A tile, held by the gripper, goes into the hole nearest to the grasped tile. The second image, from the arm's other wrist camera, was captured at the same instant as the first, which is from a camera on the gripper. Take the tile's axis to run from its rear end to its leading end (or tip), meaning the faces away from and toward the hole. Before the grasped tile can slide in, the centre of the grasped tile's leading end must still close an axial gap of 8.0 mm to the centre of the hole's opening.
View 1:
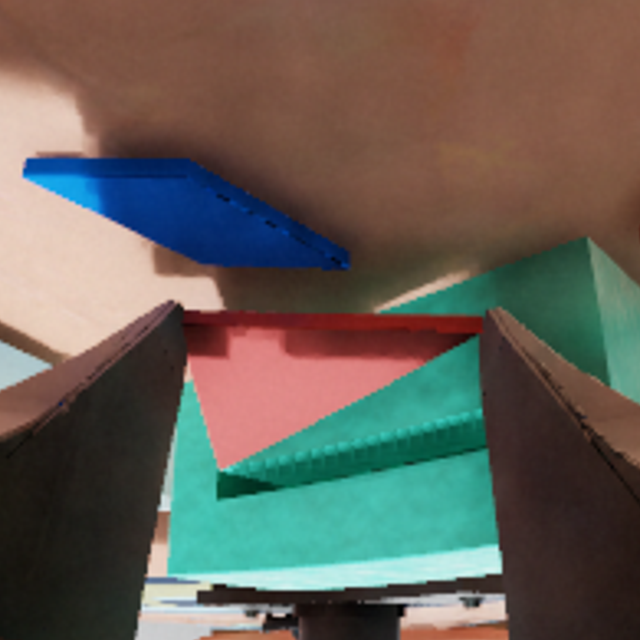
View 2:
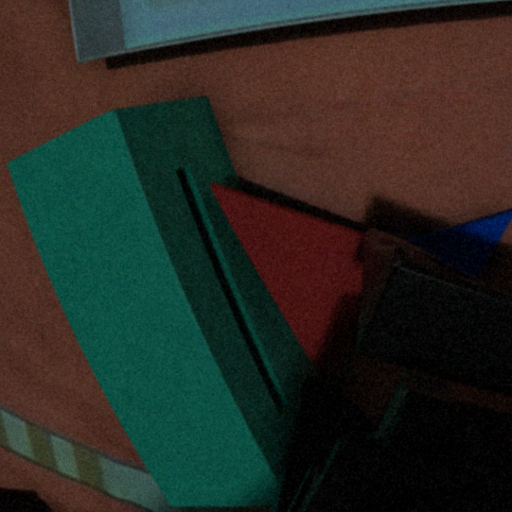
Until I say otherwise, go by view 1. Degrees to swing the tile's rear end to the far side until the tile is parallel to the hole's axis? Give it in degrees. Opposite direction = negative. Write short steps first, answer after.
If it were straight, the tile would be seen about 45° from end-on
It's seen about 55° from end-on
Its rear end leans 55 - 45 = 10° to the far side, so its leading end points to the near side
=> -10
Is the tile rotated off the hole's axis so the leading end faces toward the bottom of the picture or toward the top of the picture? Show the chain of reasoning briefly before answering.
Leading end at [334, 405]
30 mm back along its center line: [230, 346]
If it were straight, that would be at [235, 369]
The difference has a component of 20.9 px toward the top of the picture
At about 4.92 px/mm, that's 20.9 / 4.92 = 4.2 mm
Its rear end leans asin(4.2 / 30) = 8° that way, so its leading end points toward the bottom of the picture
=> down
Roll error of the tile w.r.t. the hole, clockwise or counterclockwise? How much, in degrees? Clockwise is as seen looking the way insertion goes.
counterclockwise, 9°
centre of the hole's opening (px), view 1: [340, 461]
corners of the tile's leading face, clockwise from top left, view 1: [223, 456], [481, 316], [483, 333], [222, 470]
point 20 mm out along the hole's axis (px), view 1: [278, 444]
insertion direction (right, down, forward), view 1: [0.65, 0.36, 0.67]
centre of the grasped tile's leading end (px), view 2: [272, 294]
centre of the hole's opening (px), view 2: [233, 297]
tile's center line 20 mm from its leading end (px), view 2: [325, 271]
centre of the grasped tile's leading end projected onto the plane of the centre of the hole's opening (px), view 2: [251, 299]
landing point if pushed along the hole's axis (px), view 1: [357, 413]
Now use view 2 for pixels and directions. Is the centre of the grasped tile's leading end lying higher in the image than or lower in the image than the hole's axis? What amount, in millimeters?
lower, 1.9 mm
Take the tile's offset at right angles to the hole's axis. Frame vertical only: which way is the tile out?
Toward the bottom
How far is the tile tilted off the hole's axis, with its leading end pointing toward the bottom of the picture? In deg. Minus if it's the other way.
9
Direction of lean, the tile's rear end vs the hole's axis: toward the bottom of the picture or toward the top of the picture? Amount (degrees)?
up, 9°
